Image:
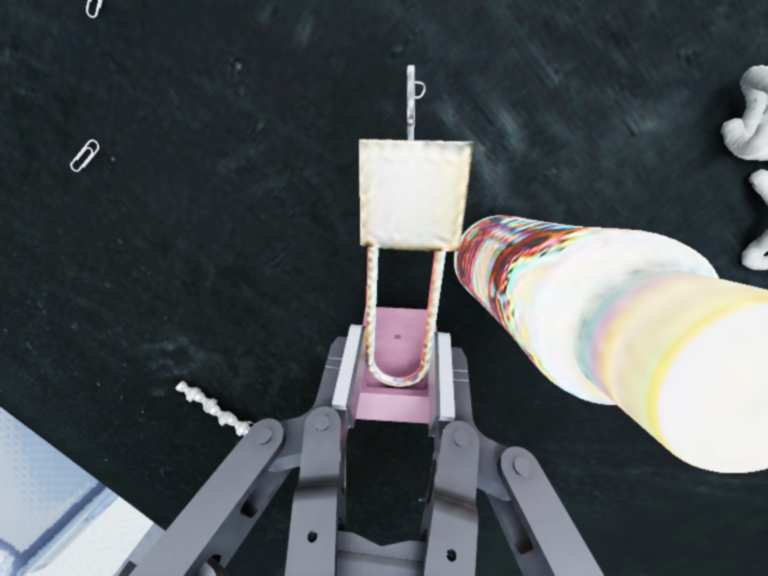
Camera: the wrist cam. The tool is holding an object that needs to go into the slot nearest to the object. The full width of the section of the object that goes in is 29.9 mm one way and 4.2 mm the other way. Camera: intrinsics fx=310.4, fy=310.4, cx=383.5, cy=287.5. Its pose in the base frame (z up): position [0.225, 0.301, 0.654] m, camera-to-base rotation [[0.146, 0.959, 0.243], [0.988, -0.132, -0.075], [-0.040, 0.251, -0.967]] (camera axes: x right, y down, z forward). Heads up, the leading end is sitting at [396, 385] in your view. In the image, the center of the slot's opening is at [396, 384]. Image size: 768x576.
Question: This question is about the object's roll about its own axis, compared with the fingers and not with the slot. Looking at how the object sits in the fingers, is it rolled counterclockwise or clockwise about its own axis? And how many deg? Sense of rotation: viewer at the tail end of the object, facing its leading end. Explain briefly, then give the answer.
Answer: Across its leading end, its midline runs from [382, 383] to [409, 386]
Square in the fingers, that would run from [382, 384] to [409, 386]
So it's rolled about 2° clockwise
So: 2 degrees clockwise
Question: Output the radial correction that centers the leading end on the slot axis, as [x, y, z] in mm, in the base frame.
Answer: [-1.3, 0.5, -4.7]
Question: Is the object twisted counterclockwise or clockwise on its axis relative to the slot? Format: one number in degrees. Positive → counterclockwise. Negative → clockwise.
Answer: -4
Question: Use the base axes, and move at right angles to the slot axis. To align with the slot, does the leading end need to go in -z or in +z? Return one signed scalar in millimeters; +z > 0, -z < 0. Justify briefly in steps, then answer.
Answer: Move right ≈ 0.1 mm, along [0.19, 0.98, 0.03]
Move away from the camera ≈ 4.9 mm, along [-0.27, 0.09, -0.96]
z: 0.1 × 0.03 + 4.9 × -0.96 = -4.7 mm
So: -4.7
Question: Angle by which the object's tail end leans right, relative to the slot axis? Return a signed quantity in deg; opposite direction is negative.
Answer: -1
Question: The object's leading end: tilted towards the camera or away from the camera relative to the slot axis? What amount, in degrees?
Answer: 5 degrees towards
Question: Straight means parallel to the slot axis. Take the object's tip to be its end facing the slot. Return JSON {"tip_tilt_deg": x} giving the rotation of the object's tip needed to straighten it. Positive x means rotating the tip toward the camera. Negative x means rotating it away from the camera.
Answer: {"tip_tilt_deg": -5}
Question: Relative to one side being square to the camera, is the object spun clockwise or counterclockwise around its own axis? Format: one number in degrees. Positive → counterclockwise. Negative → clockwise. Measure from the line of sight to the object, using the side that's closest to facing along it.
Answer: -3
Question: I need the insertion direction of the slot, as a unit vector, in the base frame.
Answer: [0.94, -0.18, -0.28]
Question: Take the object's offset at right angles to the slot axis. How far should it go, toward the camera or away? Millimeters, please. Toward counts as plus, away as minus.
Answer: -4.9 mm
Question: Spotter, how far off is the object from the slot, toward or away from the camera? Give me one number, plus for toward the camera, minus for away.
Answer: +4.9 mm
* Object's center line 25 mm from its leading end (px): [397, 342]
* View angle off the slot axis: 42 degrees
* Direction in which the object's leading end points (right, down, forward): [-0.02, 0.90, 0.43]
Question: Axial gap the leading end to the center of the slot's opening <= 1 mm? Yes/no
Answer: No
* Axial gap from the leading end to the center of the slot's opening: 5.0 mm
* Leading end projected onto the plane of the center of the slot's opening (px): [395, 392]
